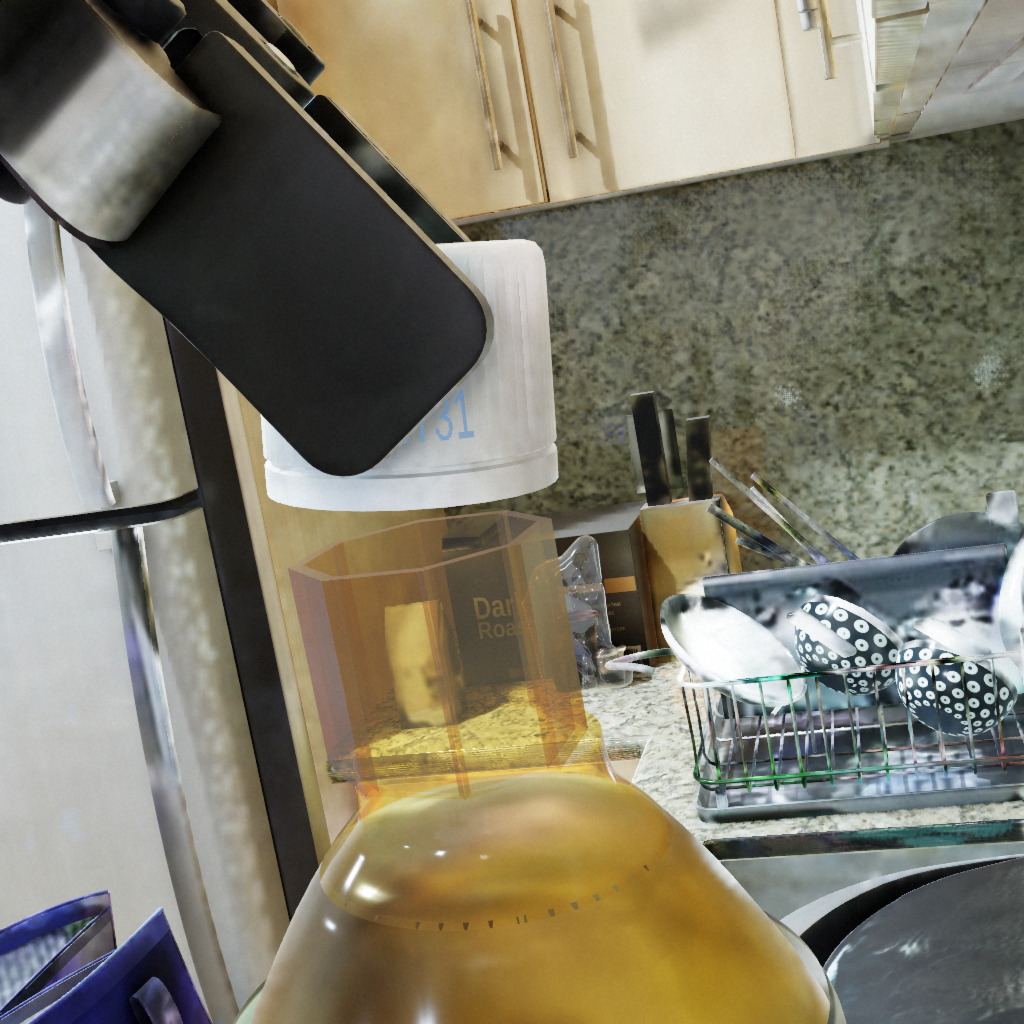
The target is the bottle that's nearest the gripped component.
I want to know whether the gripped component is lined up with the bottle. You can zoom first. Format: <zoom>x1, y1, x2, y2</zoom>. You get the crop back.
<zoom>240, 270, 670, 700</zoom>
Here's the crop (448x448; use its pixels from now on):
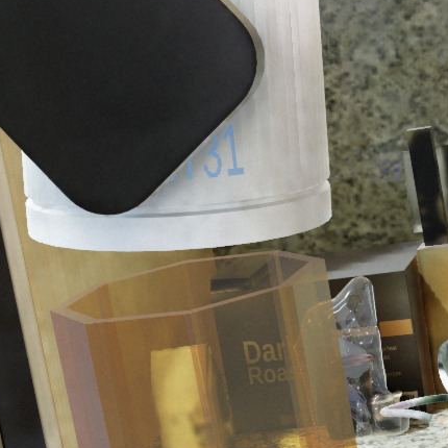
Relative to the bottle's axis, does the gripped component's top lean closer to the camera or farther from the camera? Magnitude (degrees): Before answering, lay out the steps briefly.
If it were straight, the gripped component would be seen about 82° from end-on
It's seen about 80° from end-on
Its top leans 82 - 80 = 2° closer to the camera, so its lower end points farther from the camera
Answer: Closer, 2 degrees
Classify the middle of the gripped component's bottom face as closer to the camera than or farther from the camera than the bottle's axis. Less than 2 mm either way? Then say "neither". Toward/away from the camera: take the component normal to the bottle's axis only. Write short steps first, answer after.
Lower end at (180, 222), bottle at (187, 283)
Gap along the axis ≈ 4.7 mm
Pushed straight on, it lands at (188, 267)
Its miss has a component of 15.7 px farther from the camera
Scale that way ≈ 1.75 px/mm
Offset = 15.7 / 1.75 = 9.0 mm
Answer: Farther
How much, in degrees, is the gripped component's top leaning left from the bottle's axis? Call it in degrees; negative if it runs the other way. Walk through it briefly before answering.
Lower end at (180, 222)
10 mm back along its center line: (173, 125)
If it were straight, that would be at (162, 126)
The difference has a component of 10.9 px right
At about 9.94 px/mm, that's 10.9 / 9.94 = 1.1 mm
Its top leans asin(1.1 / 10) = 6° that way, so its lower end points left
Answer: -6
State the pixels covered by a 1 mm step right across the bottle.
10.4
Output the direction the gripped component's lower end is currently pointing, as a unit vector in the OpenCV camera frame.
[0.06, 0.98, 0.19]
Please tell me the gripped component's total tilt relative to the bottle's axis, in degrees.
6 degrees
